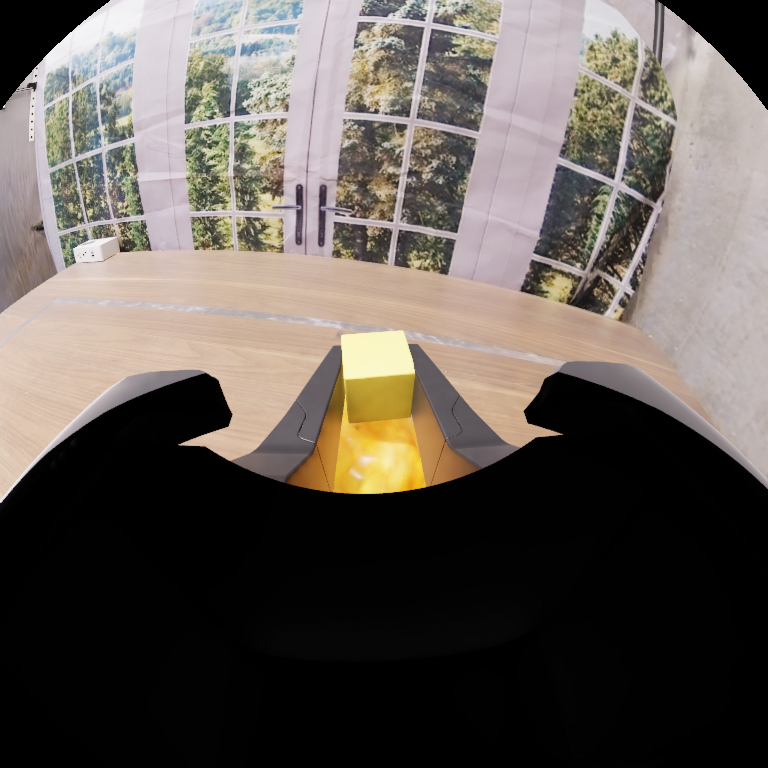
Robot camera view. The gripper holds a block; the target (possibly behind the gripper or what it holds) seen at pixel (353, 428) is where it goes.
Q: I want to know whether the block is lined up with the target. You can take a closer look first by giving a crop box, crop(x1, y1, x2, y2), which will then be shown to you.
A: crop(290, 300, 460, 470)
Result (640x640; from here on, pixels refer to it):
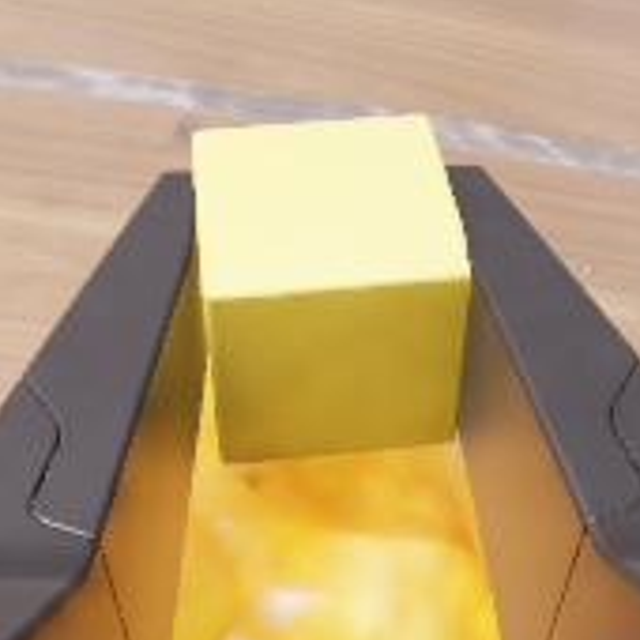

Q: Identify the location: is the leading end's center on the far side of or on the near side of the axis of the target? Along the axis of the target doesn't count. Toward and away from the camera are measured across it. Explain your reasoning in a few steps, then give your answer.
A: Leading end at (325, 369), target at (237, 483)
Gap along the axis ≈ 10.6 mm
Pushed straight on, it lands at (315, 436)
Its miss has a component of 55.2 px to the far side
Scale that way ≈ 6.44 px/mm
Offset = 55.2 / 6.44 = 8.6 mm
=> far side

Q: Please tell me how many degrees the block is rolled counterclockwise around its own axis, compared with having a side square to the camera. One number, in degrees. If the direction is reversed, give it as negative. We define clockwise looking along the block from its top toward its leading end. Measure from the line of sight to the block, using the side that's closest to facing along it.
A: 7

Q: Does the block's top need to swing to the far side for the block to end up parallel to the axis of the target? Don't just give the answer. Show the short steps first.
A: If it were straight, the block would be seen about 48° from end-on
It's seen about 42° from end-on
Its top leans 48 - 42 = 6° to the near side, so its leading end points to the far side
=> yes

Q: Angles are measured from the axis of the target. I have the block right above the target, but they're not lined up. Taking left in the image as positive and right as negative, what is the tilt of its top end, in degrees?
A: 6°

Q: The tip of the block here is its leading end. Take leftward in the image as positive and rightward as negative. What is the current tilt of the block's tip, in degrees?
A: -6°

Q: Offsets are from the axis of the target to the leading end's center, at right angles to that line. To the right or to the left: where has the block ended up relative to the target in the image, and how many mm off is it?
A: To the right, 8.1 mm

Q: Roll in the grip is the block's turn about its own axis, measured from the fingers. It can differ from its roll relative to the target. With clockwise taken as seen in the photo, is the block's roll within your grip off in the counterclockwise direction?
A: Yes

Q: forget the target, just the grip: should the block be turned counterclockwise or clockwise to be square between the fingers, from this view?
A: clockwise

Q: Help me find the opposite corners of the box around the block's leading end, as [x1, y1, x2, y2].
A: [206, 282, 457, 468]

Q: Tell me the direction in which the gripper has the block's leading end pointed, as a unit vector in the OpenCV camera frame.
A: [-0.02, 0.70, 0.71]

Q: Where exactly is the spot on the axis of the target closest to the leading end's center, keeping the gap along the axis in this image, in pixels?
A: (243, 415)
